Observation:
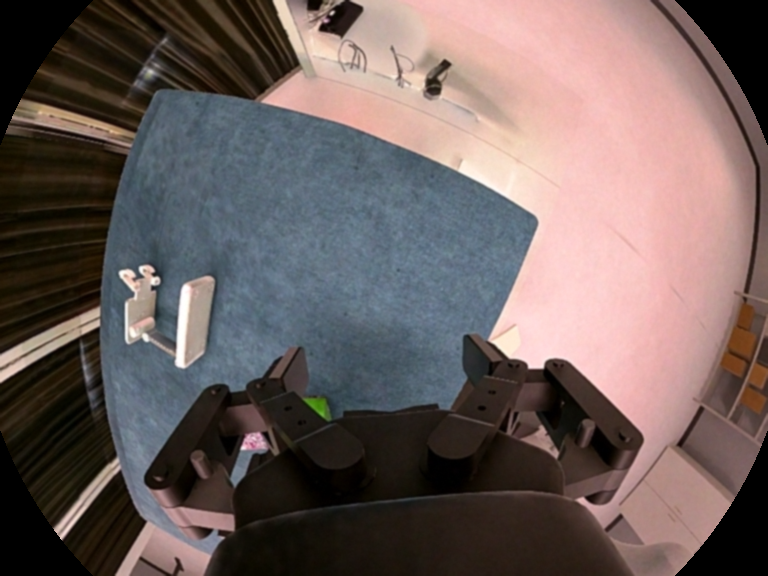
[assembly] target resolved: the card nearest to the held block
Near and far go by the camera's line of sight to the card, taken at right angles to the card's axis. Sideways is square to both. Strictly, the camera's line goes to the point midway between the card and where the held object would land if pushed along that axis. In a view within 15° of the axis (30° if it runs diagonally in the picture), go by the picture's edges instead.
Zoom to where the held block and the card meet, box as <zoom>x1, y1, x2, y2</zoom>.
<zoom>230, 350, 380, 500</zoom>
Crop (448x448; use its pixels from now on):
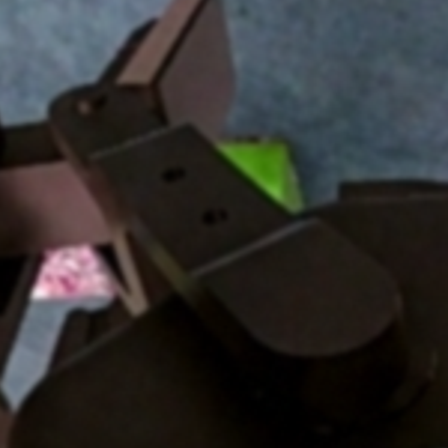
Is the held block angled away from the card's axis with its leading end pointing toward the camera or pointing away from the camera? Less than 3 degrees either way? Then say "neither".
toward
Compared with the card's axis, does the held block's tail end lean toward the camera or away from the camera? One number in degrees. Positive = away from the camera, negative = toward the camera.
+11
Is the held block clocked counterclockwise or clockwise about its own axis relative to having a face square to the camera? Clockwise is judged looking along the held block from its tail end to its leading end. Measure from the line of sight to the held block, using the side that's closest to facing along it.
counterclockwise
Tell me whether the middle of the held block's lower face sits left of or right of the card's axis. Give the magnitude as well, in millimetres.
7.4 mm left
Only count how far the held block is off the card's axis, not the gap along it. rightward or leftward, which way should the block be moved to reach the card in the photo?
rightward
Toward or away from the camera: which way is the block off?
Toward the camera
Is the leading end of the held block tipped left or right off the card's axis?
left
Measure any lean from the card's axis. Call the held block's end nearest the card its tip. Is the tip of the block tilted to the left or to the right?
The tip is tilted to the left.
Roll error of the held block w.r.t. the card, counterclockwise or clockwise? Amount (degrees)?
1 degree counterclockwise
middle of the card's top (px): (243, 212)
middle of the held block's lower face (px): (233, 191)
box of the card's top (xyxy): [166, 136, 316, 278]
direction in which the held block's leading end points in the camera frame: [-0.07, -0.41, 0.91]
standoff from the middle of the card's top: 10.0 mm
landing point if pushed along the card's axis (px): (237, 178)
